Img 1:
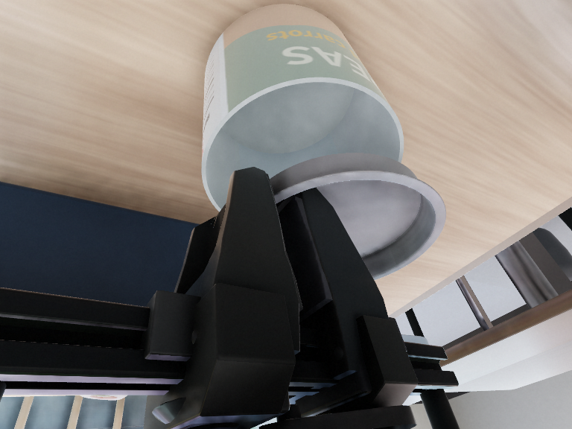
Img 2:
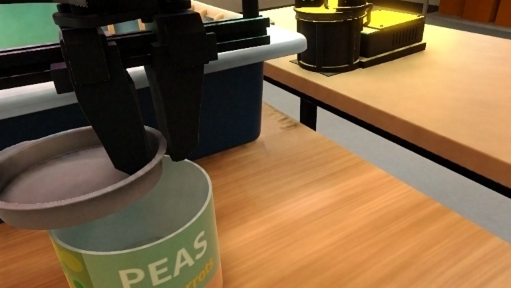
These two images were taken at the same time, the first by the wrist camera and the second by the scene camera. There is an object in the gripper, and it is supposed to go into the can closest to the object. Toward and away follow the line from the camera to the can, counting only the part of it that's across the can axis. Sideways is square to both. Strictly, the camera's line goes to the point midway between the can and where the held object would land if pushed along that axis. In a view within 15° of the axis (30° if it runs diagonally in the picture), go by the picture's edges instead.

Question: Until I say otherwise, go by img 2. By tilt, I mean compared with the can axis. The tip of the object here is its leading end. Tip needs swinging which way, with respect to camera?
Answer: Away from the camera.
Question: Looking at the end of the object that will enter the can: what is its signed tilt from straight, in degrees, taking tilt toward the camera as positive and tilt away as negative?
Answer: 5°
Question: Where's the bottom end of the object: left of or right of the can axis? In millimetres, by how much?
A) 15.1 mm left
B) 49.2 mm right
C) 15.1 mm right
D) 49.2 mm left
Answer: A
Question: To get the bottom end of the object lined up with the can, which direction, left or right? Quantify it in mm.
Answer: Right, 15.1 mm
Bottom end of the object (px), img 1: (331, 219)
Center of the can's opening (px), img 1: (304, 174)
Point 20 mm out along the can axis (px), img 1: (317, 223)
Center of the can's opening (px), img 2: (132, 195)
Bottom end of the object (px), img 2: (85, 181)
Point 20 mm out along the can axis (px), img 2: (121, 152)
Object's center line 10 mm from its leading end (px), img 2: (78, 158)
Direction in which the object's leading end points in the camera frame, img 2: [0.08, 0.90, 0.43]
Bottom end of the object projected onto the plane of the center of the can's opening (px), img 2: (90, 196)
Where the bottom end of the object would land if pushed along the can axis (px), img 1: (326, 203)
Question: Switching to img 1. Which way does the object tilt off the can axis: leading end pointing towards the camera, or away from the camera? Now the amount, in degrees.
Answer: Towards, 3°
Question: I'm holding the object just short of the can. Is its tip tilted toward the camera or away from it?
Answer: Toward the camera.
